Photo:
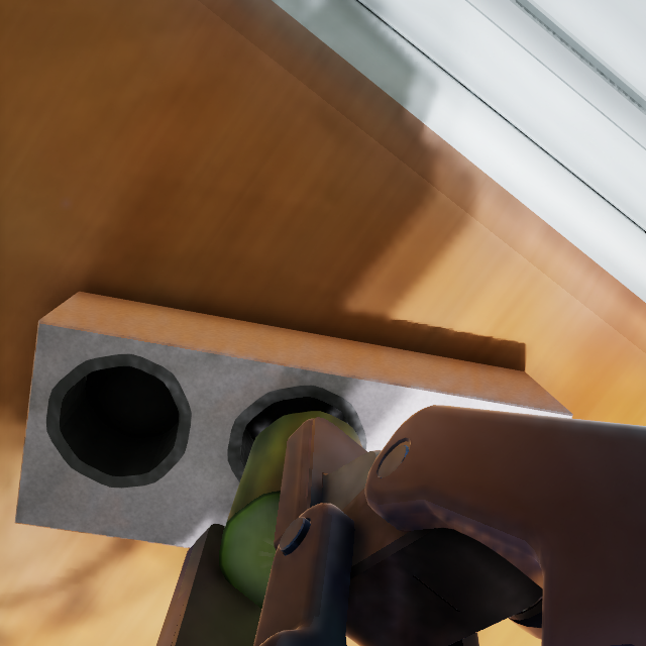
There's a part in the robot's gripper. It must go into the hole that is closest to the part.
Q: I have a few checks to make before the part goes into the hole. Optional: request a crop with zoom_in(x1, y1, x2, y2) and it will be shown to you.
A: zoom_in(200, 310, 460, 570)
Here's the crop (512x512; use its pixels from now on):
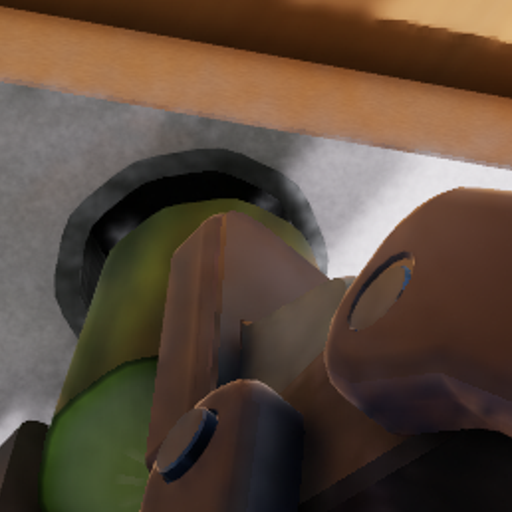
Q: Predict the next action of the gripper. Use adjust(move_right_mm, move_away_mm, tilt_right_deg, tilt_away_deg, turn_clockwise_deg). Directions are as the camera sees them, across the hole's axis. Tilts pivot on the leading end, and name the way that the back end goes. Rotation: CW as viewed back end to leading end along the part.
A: adjust(-1.9, -0.1, 6, 2, 0)
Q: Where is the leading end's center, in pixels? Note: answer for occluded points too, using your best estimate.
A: [213, 307]
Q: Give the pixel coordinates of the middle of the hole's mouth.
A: [194, 277]
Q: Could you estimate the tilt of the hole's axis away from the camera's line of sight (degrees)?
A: 24°
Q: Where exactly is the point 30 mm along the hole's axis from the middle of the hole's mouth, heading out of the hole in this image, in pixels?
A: [204, 395]
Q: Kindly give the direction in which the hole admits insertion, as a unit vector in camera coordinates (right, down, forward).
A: [-0.07, -0.23, 0.97]
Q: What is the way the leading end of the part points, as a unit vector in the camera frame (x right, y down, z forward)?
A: [0.03, -0.22, 0.98]
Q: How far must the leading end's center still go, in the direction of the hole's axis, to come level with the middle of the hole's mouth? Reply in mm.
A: 8.8 mm
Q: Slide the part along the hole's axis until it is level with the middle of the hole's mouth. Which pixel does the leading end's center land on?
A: [210, 276]
